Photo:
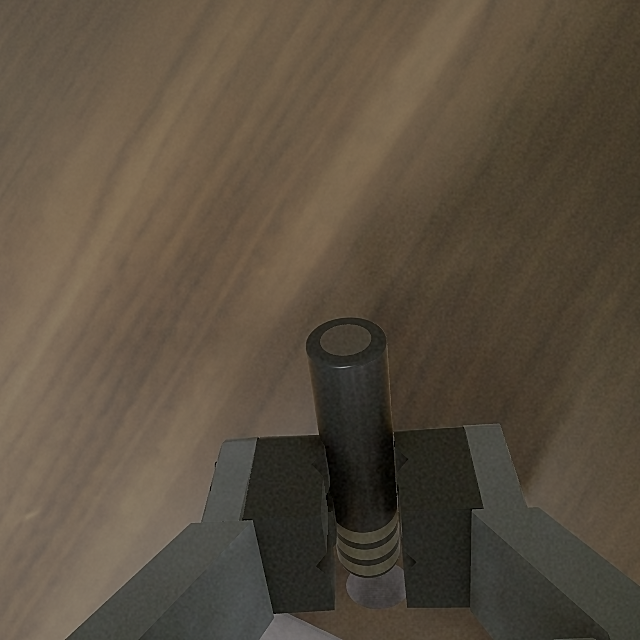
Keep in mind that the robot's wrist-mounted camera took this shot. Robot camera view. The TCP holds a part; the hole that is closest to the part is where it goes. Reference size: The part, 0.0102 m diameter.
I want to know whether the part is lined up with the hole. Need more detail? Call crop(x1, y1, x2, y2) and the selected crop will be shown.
crop(210, 290, 560, 640)
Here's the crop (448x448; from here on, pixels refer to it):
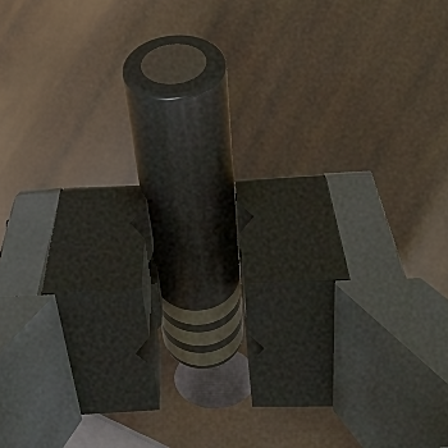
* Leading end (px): (203, 339)
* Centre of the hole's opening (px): (215, 376)
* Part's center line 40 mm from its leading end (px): (177, 98)
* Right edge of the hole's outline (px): (255, 373)
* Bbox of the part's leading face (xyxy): [164, 305, 243, 375]
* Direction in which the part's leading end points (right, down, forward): [0.11, 0.81, 0.57]
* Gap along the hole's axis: 0.9 cm
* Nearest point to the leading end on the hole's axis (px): (211, 323)
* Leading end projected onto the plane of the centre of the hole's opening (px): (208, 392)

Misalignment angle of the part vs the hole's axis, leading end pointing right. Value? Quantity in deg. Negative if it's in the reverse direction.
0.9

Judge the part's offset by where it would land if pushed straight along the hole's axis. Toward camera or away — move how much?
3 mm away from the camera.

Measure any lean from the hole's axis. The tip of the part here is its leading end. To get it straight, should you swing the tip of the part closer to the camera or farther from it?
closer

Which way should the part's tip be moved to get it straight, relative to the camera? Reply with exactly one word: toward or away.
toward
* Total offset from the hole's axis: 0.3 cm
